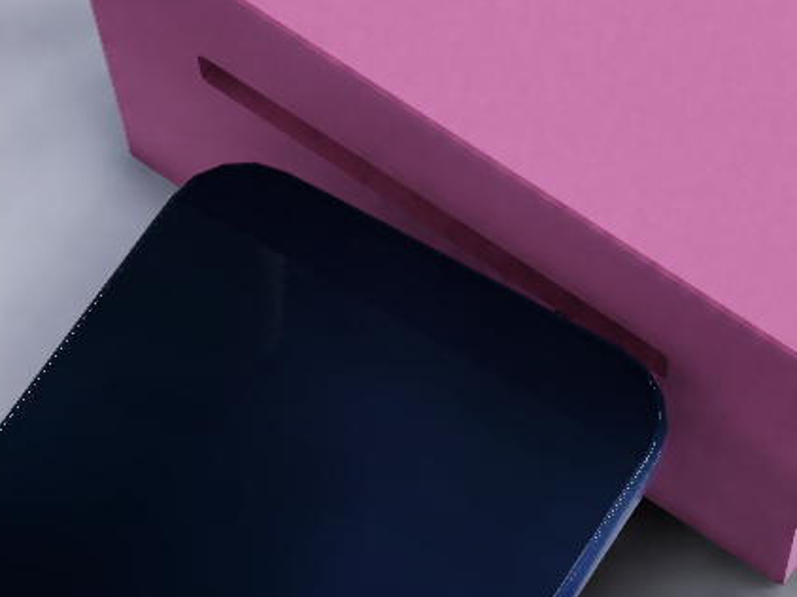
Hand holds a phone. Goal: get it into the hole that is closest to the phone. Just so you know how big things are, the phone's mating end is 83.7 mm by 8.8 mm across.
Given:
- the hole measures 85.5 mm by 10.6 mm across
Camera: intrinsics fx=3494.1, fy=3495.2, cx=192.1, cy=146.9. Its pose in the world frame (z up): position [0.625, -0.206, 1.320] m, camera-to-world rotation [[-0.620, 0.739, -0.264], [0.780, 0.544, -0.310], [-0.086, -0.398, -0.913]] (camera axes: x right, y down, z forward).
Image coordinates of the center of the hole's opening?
(427, 213)
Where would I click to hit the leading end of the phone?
(453, 266)
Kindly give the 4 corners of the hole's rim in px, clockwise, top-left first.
(196, 50), (668, 356), (666, 381), (202, 79)
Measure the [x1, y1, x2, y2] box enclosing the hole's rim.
[196, 50, 668, 381]
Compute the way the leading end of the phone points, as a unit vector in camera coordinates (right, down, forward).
[0.55, -0.74, 0.39]
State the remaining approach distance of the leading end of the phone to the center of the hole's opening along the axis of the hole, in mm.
5 mm
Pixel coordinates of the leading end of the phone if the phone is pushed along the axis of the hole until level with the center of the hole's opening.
(470, 243)
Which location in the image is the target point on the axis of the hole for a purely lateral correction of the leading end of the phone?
(409, 236)
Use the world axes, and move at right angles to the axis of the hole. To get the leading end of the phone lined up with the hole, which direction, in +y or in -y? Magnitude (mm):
-y, 8 mm
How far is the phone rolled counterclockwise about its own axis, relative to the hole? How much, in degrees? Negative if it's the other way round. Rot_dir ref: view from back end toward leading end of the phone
+4
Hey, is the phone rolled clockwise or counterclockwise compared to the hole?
counterclockwise
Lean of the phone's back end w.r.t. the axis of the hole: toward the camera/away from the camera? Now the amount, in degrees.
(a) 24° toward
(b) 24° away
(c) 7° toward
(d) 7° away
c
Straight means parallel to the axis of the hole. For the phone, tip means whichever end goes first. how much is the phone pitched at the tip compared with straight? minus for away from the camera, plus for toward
-7°
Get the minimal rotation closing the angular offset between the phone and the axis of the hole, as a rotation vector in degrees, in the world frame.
[0, 6, -4]
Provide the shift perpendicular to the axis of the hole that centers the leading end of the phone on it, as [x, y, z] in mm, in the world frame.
[0.2, -7.9, 0.9]
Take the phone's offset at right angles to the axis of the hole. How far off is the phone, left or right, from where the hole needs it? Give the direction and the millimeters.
8 mm right
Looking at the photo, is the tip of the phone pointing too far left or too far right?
It's pointing too far left.
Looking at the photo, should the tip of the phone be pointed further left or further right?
It should be pointed further right.
